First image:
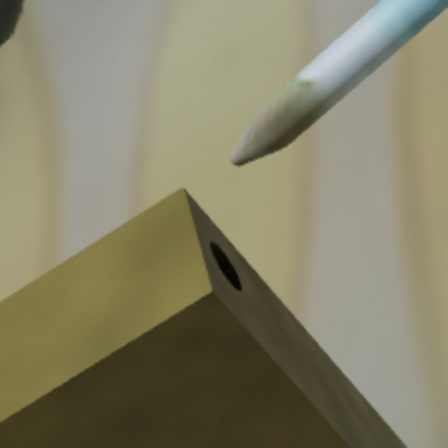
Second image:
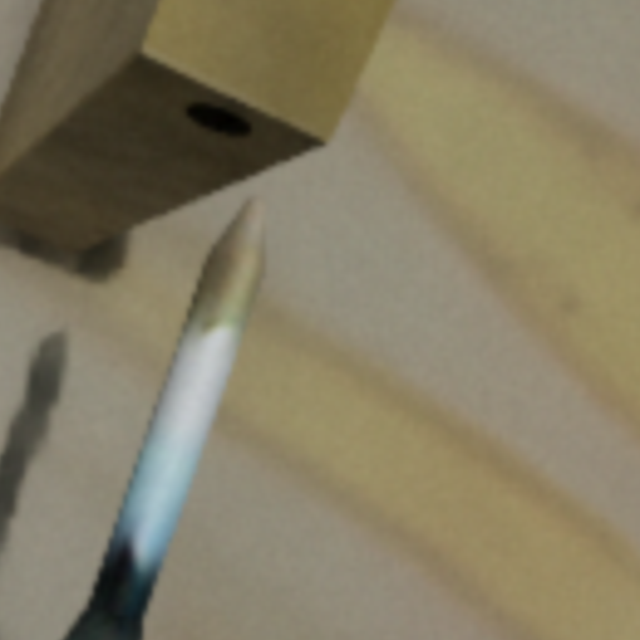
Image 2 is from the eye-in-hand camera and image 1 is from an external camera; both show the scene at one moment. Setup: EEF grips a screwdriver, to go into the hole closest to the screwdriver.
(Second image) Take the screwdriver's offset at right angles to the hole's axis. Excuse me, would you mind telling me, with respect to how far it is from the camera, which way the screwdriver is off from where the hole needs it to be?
Too near the camera
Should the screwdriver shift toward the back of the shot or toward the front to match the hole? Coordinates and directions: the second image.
Toward the back
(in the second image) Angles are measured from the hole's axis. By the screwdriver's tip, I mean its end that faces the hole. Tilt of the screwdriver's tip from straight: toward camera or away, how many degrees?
Away, 8°
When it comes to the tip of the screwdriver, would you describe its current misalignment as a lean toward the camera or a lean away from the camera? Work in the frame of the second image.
Away
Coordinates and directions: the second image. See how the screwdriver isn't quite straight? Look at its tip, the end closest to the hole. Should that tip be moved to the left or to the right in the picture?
Right
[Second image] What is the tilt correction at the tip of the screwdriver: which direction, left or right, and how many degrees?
Right, 6°
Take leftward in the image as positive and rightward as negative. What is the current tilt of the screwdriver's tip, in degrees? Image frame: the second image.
6°
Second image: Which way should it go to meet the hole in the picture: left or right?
Left
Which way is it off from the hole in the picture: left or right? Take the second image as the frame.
Right
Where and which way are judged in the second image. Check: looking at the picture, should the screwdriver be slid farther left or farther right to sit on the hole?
Farther left
